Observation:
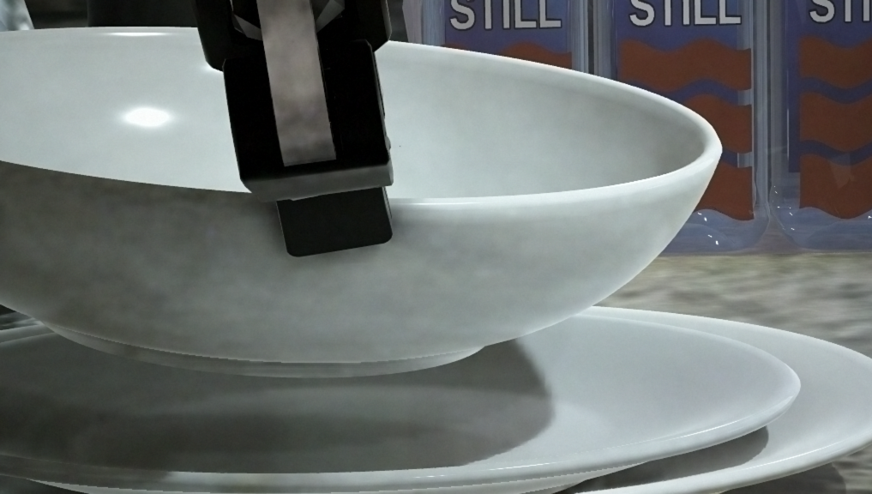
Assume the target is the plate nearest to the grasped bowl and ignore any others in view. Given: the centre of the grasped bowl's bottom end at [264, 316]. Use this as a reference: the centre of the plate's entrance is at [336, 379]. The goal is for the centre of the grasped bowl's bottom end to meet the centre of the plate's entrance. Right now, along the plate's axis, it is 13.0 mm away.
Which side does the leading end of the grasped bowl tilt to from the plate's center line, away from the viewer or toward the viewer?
away
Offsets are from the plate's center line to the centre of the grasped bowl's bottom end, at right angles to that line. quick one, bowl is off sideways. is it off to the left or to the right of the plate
to the left
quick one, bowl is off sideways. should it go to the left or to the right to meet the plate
to the right
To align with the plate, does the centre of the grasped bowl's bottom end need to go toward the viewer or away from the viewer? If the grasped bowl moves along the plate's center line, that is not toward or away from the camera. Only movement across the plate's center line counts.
toward
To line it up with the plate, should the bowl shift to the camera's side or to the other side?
the camera's side
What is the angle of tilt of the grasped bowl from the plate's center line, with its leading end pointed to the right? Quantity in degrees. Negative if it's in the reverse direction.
-5
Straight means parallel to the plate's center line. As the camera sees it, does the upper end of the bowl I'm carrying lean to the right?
Yes
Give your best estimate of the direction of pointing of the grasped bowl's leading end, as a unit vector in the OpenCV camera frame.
[-0.07, 0.97, 0.22]
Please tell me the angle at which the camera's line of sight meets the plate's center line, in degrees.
80°
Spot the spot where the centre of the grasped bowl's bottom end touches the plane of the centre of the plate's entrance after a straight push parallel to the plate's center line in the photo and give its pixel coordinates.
[265, 370]
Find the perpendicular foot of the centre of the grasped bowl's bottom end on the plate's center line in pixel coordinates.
[334, 324]
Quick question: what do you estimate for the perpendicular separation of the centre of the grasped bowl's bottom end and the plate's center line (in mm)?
23 mm
